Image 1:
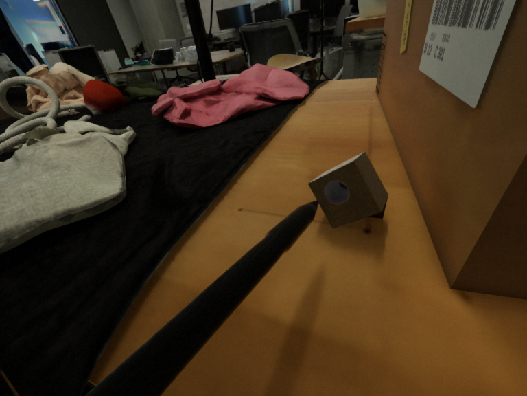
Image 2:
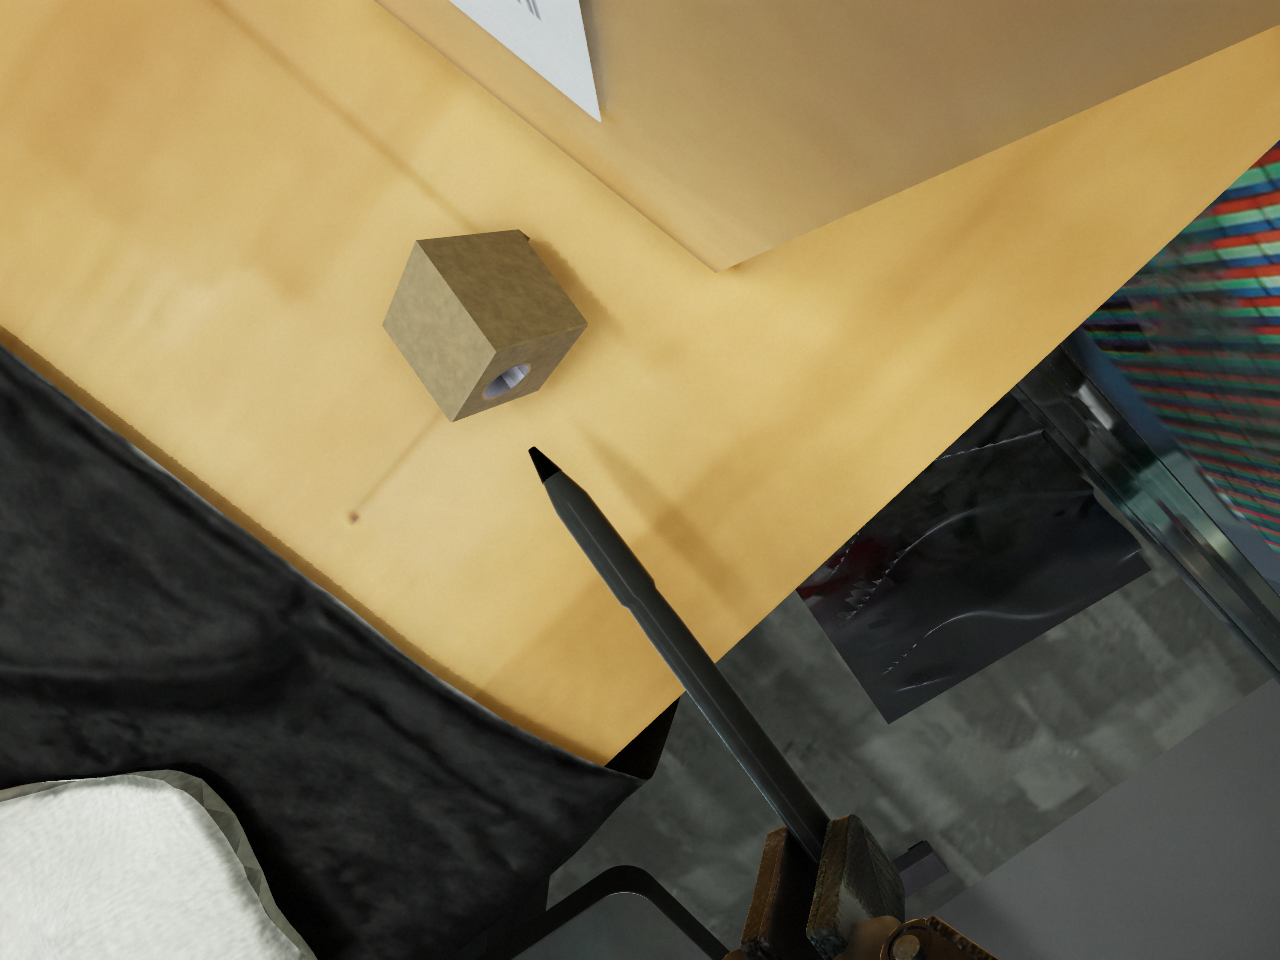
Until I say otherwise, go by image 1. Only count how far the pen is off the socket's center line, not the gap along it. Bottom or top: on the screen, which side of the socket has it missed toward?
bottom
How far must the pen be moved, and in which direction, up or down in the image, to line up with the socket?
1.2 mm up
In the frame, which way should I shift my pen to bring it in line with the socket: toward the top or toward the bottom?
top
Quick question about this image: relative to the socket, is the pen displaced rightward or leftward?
It's displaced leftward.
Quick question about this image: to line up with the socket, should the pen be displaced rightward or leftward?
It should be displaced rightward.
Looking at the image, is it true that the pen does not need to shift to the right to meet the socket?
No
